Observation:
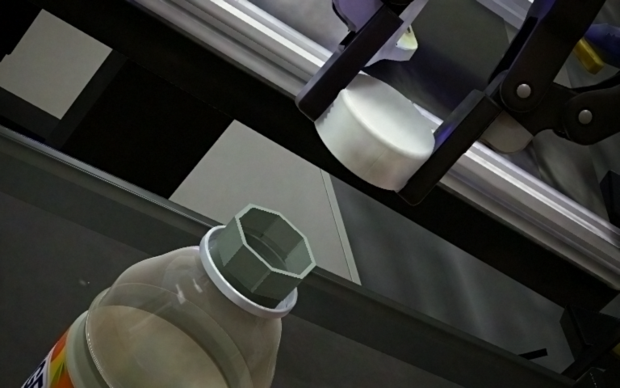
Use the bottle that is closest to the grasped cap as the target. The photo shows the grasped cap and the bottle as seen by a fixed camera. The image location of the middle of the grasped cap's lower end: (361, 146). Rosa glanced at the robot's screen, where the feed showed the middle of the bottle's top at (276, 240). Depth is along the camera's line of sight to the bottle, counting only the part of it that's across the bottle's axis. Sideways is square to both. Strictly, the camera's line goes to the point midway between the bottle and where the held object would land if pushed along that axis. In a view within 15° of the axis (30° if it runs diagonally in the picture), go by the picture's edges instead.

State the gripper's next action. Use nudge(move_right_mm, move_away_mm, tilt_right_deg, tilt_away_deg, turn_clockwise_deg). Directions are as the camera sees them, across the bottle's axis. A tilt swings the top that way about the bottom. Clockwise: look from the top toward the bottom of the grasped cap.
nudge(0.0, -12.2, 1, -1, 0)
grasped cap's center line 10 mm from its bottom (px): (382, 122)
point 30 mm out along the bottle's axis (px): (337, 172)
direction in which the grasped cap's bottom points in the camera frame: [-0.58, 0.67, 0.47]
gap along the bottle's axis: 35 mm
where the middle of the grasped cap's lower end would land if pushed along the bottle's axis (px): (290, 224)
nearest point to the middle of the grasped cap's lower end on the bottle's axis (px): (348, 161)
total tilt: 1°
